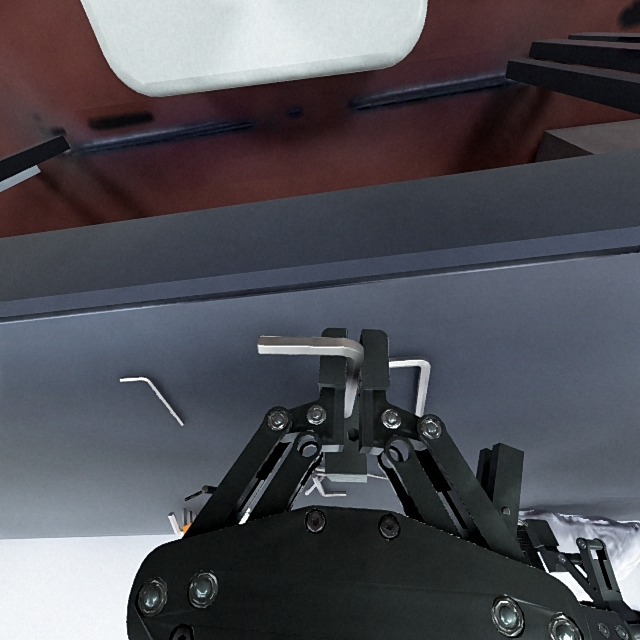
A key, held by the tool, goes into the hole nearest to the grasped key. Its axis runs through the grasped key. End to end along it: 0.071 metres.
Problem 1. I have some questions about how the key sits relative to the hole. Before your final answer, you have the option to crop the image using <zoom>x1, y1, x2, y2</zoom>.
<zoom>280, 370, 380, 470</zoom>
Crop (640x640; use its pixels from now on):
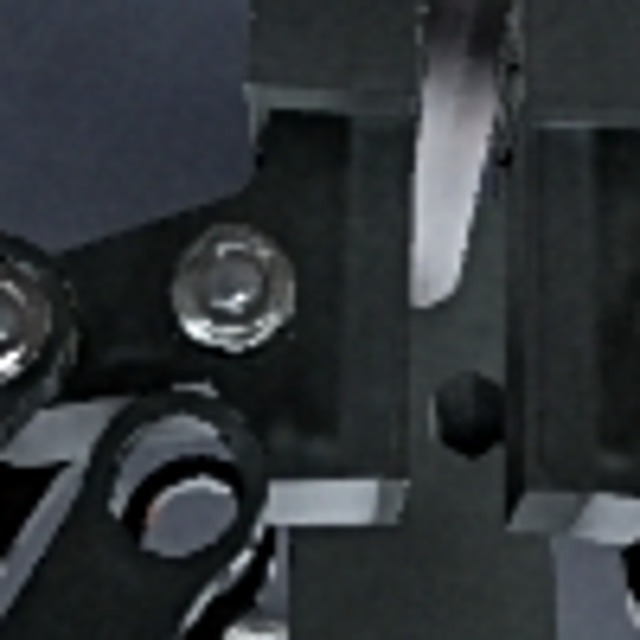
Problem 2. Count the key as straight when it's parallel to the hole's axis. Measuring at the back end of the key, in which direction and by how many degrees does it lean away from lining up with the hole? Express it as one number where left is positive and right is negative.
-5°
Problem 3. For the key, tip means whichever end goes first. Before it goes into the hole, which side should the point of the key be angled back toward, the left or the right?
It should be angled back toward the right.
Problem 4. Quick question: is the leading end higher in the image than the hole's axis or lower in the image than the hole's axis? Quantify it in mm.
higher, 4.0 mm
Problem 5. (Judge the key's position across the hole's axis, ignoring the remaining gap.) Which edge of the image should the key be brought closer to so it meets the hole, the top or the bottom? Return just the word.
bottom
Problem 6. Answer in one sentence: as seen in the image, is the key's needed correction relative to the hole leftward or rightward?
Its needed correction is rightward.
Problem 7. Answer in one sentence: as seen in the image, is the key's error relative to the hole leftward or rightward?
Its error is leftward.
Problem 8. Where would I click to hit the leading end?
(421, 270)
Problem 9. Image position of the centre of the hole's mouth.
(470, 414)
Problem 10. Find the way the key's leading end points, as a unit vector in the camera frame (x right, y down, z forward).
[0.03, 0.50, 0.86]
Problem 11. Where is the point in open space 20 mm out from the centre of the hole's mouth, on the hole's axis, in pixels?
(463, 357)
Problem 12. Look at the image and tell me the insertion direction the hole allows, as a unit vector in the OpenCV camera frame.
[0.11, 0.51, 0.85]
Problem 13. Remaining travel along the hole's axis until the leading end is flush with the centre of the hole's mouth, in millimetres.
Can't tell exactly from nearly end-on: probably 17 to 36 mm. A side view would help.
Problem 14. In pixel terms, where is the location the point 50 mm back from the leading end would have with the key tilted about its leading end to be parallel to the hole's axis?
(375, 6)
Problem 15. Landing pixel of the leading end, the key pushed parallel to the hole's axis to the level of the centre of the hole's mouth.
(437, 365)
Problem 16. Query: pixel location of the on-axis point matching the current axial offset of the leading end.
(459, 326)
